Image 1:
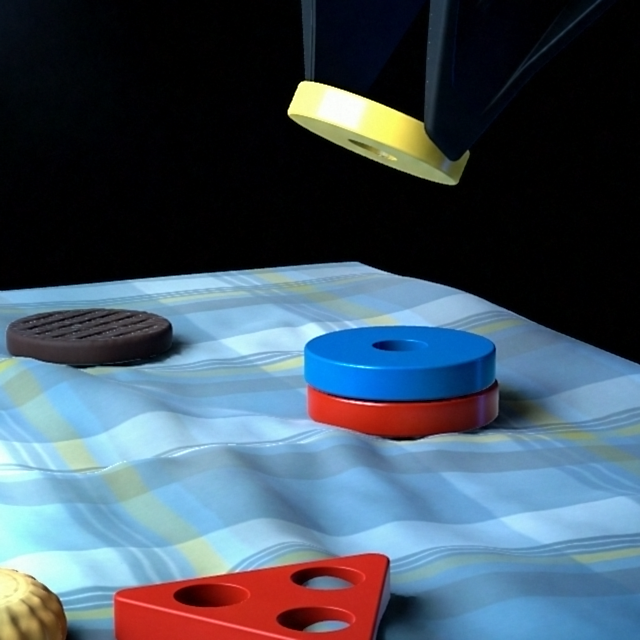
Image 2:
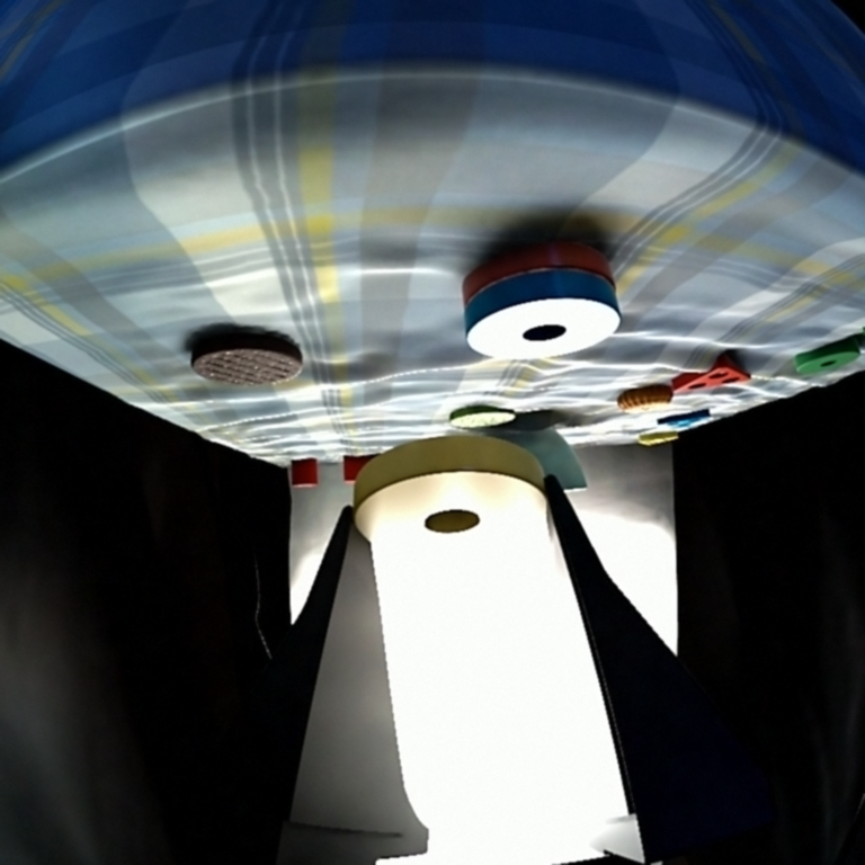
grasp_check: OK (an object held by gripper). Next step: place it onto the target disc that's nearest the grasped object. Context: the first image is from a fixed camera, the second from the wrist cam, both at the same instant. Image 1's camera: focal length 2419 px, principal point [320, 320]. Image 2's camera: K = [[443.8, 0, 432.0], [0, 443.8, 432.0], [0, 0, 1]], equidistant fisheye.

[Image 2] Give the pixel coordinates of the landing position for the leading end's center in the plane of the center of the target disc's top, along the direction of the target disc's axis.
[435, 325]
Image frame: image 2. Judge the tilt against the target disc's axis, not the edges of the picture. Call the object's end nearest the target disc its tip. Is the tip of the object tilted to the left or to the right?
The tip is tilted to the left.
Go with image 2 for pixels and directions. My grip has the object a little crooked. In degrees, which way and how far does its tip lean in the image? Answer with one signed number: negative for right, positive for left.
3°
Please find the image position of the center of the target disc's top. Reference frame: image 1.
[399, 345]
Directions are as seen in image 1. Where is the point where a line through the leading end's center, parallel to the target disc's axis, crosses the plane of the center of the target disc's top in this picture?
[372, 316]
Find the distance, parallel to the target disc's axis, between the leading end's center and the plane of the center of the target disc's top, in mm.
41.7 mm
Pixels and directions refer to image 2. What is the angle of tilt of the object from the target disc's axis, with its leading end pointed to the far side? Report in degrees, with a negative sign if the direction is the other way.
26
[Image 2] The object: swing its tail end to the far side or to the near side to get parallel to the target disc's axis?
far side
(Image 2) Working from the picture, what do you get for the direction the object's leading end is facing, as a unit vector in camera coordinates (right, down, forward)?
[-0.05, -0.80, 0.59]
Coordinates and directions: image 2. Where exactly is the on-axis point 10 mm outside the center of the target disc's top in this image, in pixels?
[549, 366]
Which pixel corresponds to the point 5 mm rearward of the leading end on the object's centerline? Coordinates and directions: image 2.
[450, 508]
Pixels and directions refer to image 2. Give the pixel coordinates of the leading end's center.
[449, 489]
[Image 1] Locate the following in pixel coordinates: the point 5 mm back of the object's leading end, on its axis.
[379, 130]
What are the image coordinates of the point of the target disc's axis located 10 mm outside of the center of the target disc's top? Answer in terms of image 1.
[399, 303]
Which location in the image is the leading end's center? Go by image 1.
[371, 149]
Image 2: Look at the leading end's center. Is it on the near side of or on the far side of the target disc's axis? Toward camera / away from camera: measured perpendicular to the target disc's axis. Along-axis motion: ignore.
near side
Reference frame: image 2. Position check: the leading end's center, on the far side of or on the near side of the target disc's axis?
near side
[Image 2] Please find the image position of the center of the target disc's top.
[544, 333]
